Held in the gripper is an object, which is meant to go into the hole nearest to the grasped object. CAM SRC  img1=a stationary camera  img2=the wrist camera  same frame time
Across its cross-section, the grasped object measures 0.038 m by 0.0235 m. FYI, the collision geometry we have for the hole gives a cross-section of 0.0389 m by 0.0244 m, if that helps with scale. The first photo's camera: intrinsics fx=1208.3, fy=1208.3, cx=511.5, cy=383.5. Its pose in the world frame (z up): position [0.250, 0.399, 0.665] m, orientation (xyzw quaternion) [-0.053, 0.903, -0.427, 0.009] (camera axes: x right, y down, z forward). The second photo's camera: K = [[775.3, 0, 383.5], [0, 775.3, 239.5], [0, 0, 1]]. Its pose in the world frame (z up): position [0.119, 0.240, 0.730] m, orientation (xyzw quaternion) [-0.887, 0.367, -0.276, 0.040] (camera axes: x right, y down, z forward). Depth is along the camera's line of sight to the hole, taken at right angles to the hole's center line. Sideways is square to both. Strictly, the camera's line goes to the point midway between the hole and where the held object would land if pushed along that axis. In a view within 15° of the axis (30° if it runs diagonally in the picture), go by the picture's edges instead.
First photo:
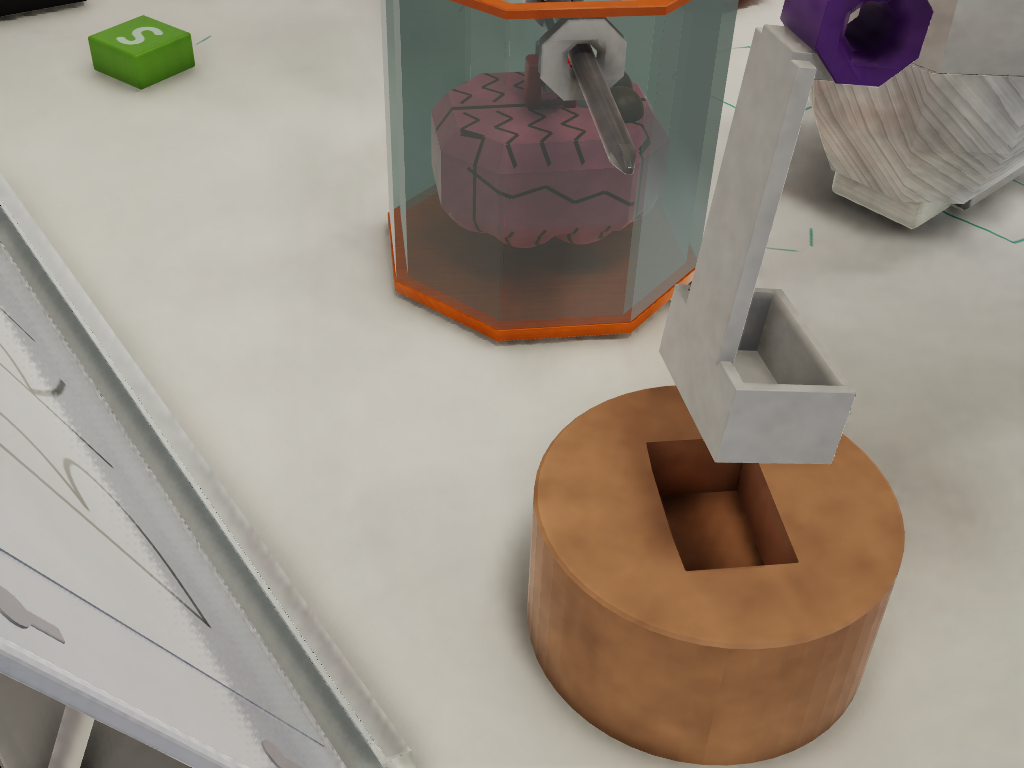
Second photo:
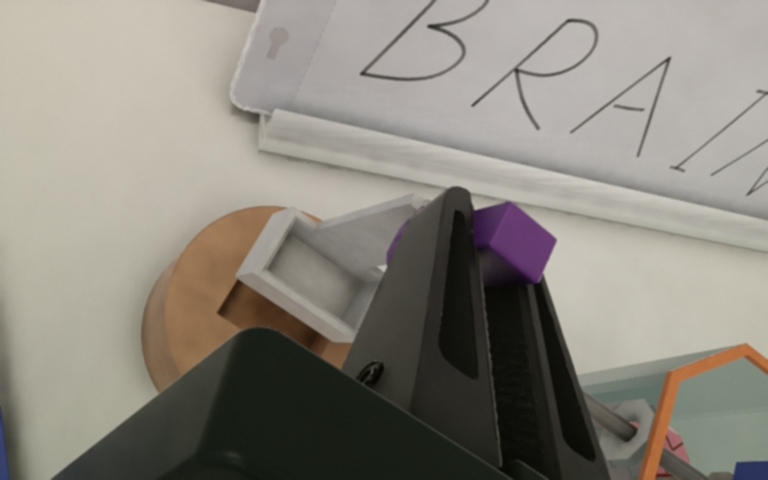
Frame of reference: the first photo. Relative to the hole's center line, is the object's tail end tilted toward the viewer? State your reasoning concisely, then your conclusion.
If it were straight, the object would be seen about 51° from end-on
It's seen about 59° from end-on
Its tail end leans 59 - 51 = 8° away from the viewer, so its leading end points toward the viewer
Answer: no
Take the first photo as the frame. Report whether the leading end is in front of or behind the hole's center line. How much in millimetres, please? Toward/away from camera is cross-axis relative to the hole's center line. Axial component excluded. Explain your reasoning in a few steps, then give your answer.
The first photo: leading end at (740, 405), hole at (717, 499)
The second photo: leading end at (303, 278), hole at (281, 314)
Let g be the gap along the axis, d the offset away from the first photo's camera, and s the offset to the right in the first photo
s ≈ 0.9 mm
In the first photo it looks 18.8 mm out along the axis: 0.72 g + 0.69 d = 18.8
In the second photo it looks -6.5 mm across the axis (down is positive): 0.99 d + 0.13 s = -6.5
Solving: g = 32.5 mm, d = -6.7 mm
Answer: 6.7 mm in front
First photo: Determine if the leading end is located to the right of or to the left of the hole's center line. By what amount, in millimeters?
0.9 mm right
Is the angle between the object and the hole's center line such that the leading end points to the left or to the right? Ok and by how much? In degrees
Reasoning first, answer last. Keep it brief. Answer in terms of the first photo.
Leading end at (740, 405)
50 mm back along its center line: (810, 165)
If it were straight, that would be at (784, 179)
The difference has a component of 23.3 px to the right
At about 5.99 px/mm, that's 23.3 / 5.99 = 3.9 mm
Its tail end leans asin(3.9 / 50) = 4° that way, so its leading end points to the left
Answer: 4° left
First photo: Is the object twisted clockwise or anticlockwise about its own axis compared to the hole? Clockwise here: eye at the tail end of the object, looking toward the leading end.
anticlockwise
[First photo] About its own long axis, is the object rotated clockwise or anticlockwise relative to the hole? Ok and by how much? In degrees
2° anticlockwise
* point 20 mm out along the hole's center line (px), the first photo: (730, 430)
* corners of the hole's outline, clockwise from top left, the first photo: (643, 442), (747, 436), (799, 562), (682, 571)
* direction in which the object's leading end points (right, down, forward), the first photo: [-0.14, 0.84, 0.53]
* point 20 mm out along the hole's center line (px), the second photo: (303, 302)
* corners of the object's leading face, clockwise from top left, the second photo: (272, 213), (367, 280), (334, 342), (234, 276)
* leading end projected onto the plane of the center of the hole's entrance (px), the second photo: (268, 300)
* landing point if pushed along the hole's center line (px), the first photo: (717, 521)
